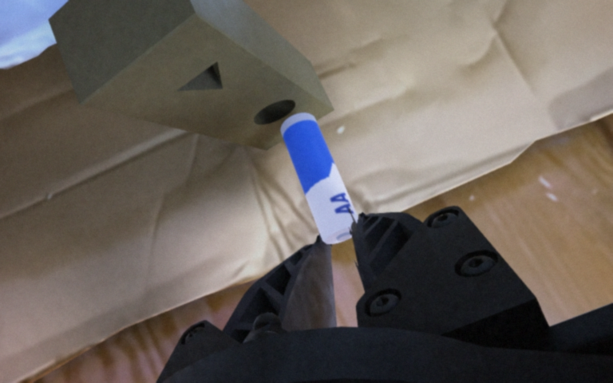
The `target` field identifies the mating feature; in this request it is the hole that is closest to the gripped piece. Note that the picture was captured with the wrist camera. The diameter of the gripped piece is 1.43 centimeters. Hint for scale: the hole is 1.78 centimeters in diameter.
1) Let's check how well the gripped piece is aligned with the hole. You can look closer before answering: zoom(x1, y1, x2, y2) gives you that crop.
zoom(160, 60, 340, 240)
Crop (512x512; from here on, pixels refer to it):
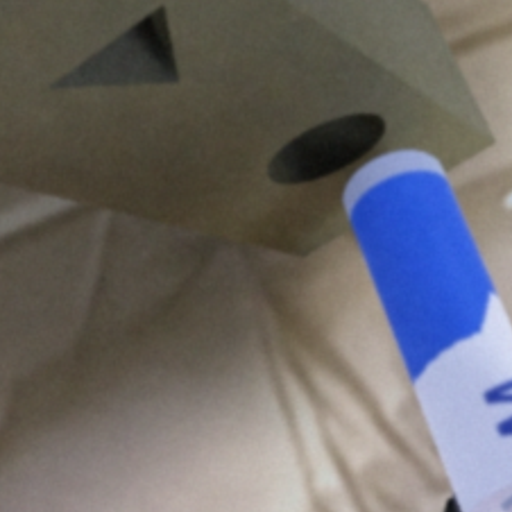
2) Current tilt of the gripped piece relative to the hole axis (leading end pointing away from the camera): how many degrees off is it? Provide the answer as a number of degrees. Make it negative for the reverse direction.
+15
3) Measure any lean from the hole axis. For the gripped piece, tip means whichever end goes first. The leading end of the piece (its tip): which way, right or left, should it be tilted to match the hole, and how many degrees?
Left, 3°
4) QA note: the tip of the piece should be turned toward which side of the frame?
Left
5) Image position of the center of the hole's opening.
(327,150)
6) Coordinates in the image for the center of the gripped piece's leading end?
(390,181)
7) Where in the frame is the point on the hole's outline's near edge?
(314,126)
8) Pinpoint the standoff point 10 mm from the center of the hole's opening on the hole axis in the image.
(356,212)
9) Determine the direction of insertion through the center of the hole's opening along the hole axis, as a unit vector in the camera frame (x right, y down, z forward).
[-0.41, -0.89, 0.18]
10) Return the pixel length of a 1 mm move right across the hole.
7.2
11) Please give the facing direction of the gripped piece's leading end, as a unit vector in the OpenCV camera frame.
[-0.33, -0.85, 0.42]
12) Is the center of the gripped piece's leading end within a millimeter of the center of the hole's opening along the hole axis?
no
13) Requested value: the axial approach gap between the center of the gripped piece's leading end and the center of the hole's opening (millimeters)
8.0 mm
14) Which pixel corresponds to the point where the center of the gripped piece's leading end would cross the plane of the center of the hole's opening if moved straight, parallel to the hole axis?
(367,131)
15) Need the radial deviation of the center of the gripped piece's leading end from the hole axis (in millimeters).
6.2 mm
